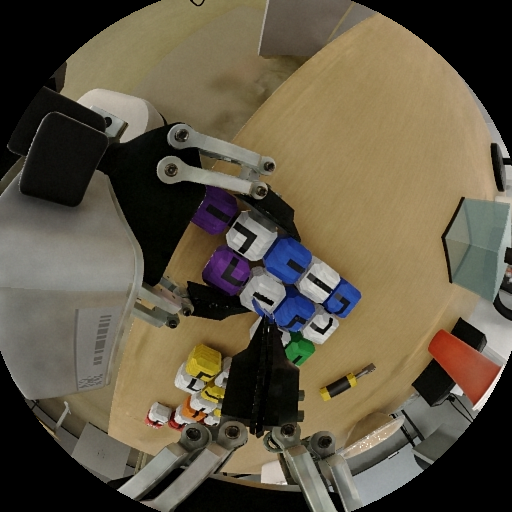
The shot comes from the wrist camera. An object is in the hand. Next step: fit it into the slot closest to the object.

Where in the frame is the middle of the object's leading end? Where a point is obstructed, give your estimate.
(259, 305)

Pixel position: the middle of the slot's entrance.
(263, 299)

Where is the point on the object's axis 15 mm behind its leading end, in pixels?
(263, 313)

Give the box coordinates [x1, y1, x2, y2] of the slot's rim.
[252, 291, 274, 306]

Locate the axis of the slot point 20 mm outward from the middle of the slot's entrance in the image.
(267, 313)

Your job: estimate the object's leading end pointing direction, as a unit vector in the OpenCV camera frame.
[-0.15, -0.08, 0.99]

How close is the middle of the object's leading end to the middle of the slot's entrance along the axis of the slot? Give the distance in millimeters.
3.0 mm

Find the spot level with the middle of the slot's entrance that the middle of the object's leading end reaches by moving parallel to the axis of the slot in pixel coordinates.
(259, 303)

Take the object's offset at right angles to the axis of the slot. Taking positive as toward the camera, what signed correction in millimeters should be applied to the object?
+2.6 mm

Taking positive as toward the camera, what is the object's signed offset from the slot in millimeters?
-2.6 mm

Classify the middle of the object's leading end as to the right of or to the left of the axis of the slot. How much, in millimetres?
Left, 3.9 mm

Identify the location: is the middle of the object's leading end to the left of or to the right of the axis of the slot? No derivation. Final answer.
Left

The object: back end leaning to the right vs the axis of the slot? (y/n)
Yes

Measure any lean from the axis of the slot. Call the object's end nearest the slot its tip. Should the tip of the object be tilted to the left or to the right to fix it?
The tip should be tilted to the right.

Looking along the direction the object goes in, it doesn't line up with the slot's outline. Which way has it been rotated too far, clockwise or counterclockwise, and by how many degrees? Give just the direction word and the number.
clockwise 13

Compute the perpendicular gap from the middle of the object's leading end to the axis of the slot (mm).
4.7 mm
